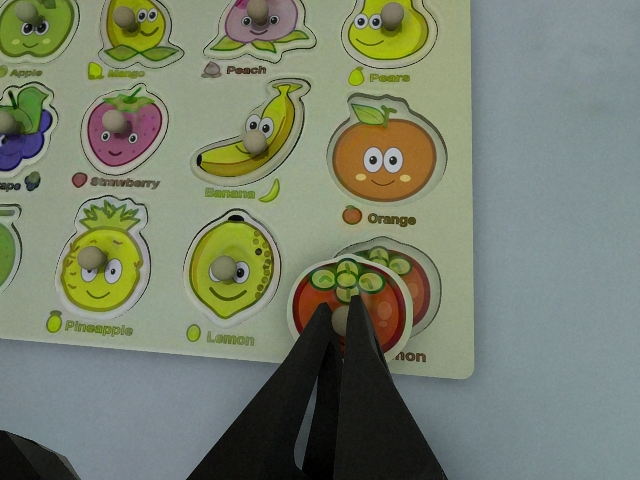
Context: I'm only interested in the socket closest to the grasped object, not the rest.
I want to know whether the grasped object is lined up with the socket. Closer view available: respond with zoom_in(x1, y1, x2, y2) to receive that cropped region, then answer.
zoom_in(220, 160, 490, 430)
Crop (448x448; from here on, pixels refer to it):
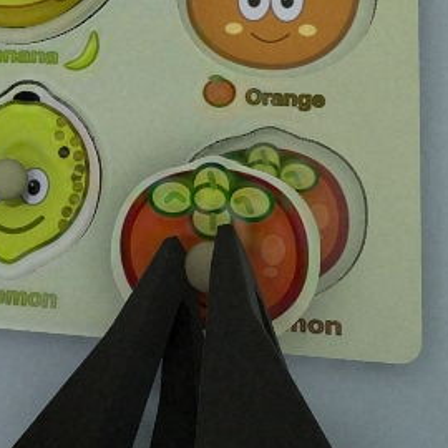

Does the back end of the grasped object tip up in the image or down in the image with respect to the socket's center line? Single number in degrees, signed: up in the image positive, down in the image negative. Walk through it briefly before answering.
Leading end at (212, 249)
10 mm back along its center line: (203, 254)
If it were straight, that would be at (211, 250)
The difference has a component of 4.5 px down in the image
At about 4.26 px/mm, that's 4.5 / 4.26 = 1.1 mm
Its back end leans asin(1.1 / 10) = 6° that way, so its leading end points up in the image
Answer: -6

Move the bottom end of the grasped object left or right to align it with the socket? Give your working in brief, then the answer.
Leading end at (212, 249), socket at (267, 215)
Gap along the axis ≈ 13.9 mm
Pushed straight in, it lands at (214, 249)
Its miss has a component of 54.3 px left
Scale that way ≈ 3.6 px/mm
Offset = 54.3 / 3.6 = 15.1 mm
Answer: right

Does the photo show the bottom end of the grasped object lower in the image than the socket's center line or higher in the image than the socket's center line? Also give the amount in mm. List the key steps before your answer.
Leading end at (212, 249), socket at (267, 215)
Gap along the axis ≈ 13.9 mm
Pushed straight in, it lands at (214, 249)
Its miss has a component of 33.7 px down in the image
Scale that way ≈ 3.63 px/mm
Offset = 33.7 / 3.63 = 9.3 mm
Answer: lower, 9.3 mm

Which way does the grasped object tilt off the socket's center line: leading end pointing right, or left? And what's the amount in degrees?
right, 11°

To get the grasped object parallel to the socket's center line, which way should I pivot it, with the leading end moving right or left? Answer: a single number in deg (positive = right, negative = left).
-11
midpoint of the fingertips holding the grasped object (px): (206, 246)
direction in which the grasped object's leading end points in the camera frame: [0.30, 0.07, 0.95]
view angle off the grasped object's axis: 14°
